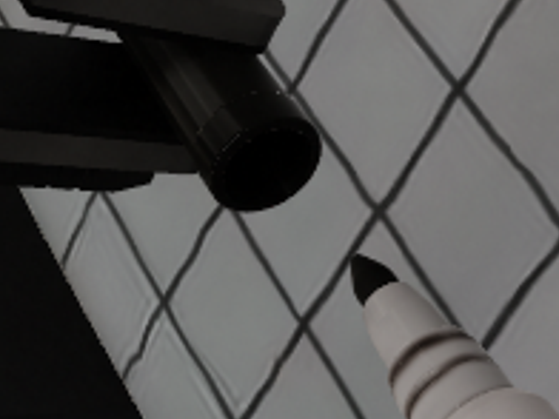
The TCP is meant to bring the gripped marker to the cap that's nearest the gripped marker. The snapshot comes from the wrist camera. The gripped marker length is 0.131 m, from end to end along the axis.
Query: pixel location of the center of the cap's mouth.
[268, 168]
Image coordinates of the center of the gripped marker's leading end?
[355, 258]
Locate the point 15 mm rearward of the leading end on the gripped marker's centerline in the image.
[416, 343]
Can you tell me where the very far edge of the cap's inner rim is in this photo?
[287, 193]
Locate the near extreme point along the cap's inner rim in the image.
[249, 140]
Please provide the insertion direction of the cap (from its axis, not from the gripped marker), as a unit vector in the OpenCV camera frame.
[-0.54, -0.64, 0.55]
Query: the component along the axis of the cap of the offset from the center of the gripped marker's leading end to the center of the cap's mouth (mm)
25.5
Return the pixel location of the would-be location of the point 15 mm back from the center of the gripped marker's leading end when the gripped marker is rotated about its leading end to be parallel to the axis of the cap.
[415, 343]
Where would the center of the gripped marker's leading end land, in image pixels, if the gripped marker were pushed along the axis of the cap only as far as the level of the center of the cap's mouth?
[263, 128]
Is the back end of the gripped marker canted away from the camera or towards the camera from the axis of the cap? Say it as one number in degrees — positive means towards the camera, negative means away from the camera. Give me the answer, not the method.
0
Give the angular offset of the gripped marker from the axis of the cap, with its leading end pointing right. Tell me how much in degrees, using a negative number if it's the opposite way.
0
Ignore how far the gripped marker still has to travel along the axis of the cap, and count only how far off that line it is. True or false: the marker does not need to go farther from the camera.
False
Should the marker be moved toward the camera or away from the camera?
away from the camera
